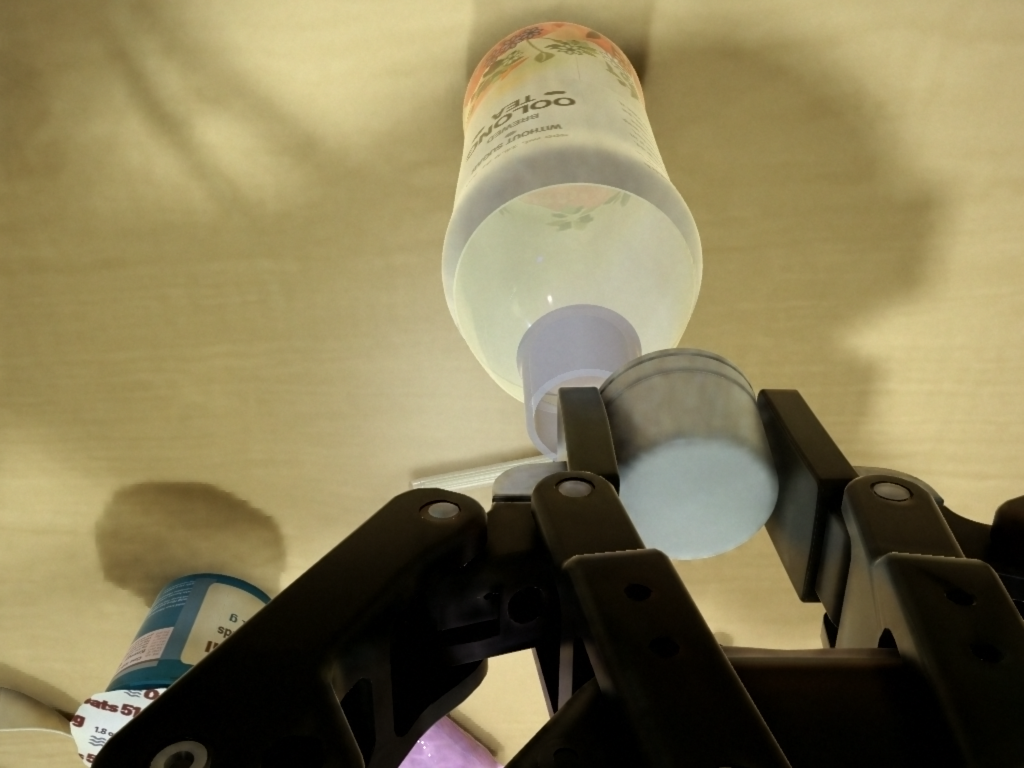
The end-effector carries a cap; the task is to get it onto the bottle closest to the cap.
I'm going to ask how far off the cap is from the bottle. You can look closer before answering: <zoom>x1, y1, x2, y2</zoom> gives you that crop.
<zoom>460, 130, 1000, 670</zoom>
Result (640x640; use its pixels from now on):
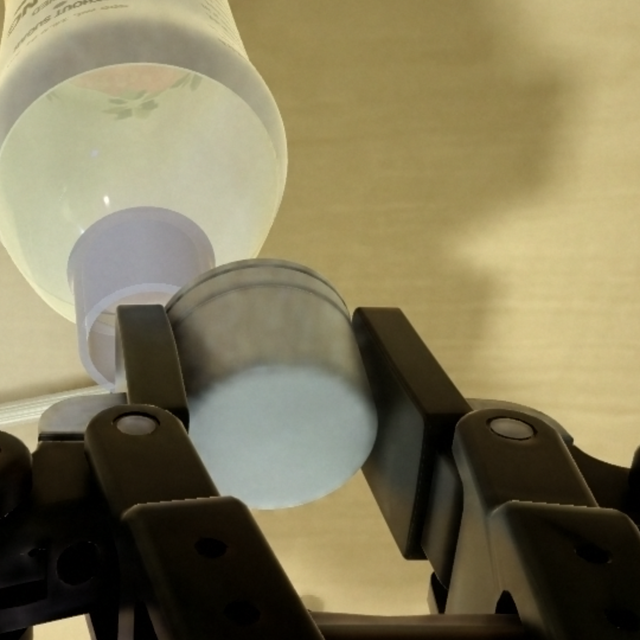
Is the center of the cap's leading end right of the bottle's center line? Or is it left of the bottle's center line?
Right
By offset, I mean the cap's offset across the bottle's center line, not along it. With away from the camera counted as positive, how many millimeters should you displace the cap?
3.1 mm
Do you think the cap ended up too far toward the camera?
Yes
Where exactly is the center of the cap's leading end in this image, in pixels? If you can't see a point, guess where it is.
(250, 337)
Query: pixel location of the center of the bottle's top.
(151, 344)
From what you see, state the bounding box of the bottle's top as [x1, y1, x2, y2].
[78, 283, 224, 400]
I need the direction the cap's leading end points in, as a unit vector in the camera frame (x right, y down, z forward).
[0.01, -0.58, 0.82]
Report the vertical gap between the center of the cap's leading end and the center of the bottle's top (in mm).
6.5
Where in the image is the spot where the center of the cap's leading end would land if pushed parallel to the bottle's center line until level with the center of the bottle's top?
(244, 313)
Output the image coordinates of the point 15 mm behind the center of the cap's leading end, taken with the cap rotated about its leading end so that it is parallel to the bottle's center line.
(264, 397)
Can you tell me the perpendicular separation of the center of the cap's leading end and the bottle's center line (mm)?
16.4
